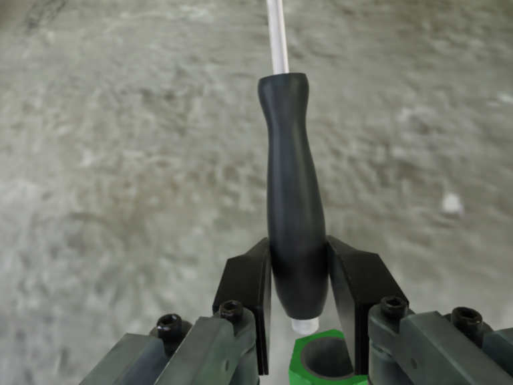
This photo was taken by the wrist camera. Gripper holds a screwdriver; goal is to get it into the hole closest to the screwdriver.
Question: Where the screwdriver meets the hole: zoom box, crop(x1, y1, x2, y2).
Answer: crop(110, 95, 400, 385)
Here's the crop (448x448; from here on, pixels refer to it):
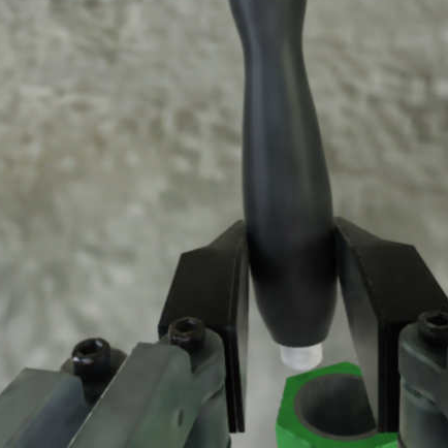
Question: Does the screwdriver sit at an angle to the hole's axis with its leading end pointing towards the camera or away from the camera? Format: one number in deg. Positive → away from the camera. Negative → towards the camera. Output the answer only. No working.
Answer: -3
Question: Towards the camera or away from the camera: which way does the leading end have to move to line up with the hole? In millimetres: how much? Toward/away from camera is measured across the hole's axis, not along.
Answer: Away, 2 mm
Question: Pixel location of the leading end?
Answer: [302, 359]
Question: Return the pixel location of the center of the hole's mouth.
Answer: [342, 404]
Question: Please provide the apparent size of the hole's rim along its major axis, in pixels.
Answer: 88 px
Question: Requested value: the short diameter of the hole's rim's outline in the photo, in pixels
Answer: 59 px
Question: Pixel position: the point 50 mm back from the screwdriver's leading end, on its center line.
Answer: [283, 169]
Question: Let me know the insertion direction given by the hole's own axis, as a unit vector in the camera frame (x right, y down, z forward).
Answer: [0.12, 0.97, 0.21]
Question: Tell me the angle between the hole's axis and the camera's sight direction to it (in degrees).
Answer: 52°
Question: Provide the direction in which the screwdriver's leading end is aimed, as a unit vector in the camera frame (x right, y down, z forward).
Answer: [0.11, 0.98, 0.15]
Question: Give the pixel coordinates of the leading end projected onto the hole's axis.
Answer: [338, 354]
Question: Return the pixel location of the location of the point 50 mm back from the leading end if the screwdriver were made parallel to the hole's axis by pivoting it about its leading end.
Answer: [284, 172]
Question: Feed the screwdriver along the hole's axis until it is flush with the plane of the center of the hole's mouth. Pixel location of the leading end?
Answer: [306, 409]
